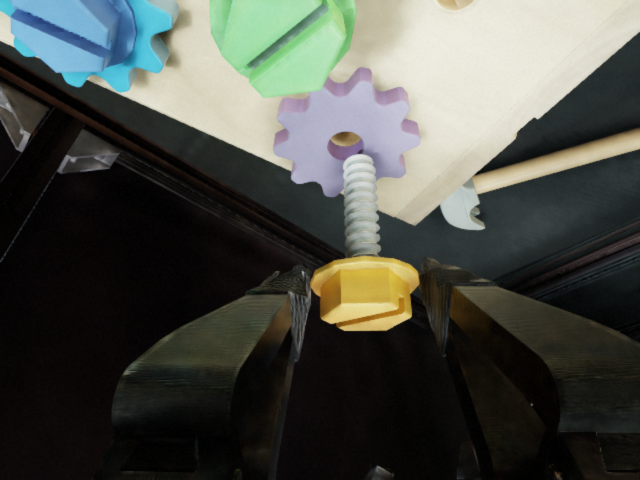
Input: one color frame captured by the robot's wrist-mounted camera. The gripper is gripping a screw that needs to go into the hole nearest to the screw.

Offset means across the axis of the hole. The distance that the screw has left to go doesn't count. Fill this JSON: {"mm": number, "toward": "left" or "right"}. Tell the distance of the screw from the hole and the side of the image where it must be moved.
{"mm": 4.4, "toward": "left"}
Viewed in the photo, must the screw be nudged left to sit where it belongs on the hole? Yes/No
Yes
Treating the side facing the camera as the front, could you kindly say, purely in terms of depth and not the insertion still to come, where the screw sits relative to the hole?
Behind it
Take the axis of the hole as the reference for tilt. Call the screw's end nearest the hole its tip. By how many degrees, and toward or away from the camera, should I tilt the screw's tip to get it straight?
10 degrees, away from the camera.
